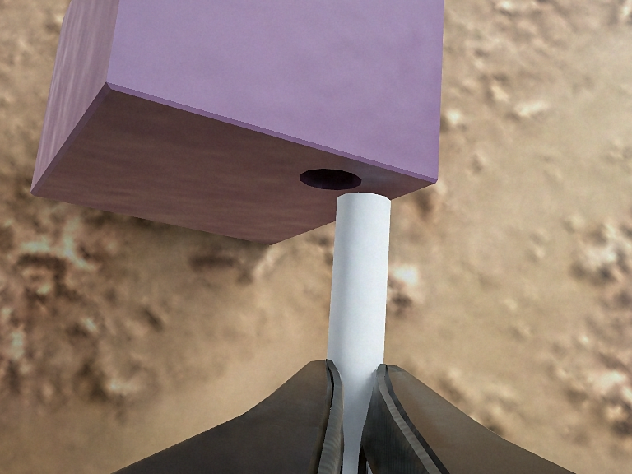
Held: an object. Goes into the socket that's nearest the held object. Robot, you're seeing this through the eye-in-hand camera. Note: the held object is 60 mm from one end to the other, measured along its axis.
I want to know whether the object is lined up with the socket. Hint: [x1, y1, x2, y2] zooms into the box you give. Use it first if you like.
[220, 130, 520, 430]
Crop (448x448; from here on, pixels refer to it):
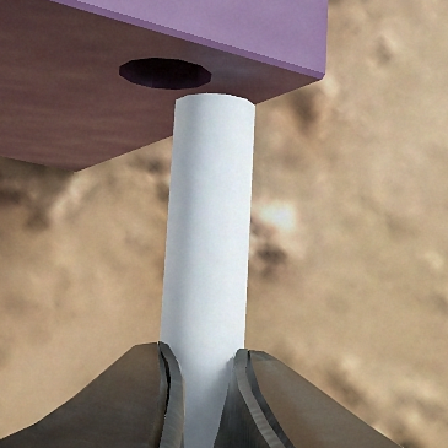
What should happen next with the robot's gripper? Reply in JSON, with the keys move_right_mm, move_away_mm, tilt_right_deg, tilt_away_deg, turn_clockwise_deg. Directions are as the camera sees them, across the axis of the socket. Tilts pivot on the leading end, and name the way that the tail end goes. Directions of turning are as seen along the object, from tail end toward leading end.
{"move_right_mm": -5.1, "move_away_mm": -0.3, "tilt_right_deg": 0, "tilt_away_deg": 0, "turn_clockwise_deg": 0}
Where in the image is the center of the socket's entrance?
(165, 74)
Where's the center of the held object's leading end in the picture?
(214, 106)
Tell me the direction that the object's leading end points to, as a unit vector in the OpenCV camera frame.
[0.07, -0.97, 0.25]
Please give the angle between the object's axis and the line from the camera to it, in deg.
72
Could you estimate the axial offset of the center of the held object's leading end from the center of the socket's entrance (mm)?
2.8
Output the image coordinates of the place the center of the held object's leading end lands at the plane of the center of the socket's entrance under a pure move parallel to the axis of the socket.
(216, 78)
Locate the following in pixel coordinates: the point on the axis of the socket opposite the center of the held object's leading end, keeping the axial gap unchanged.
(162, 101)
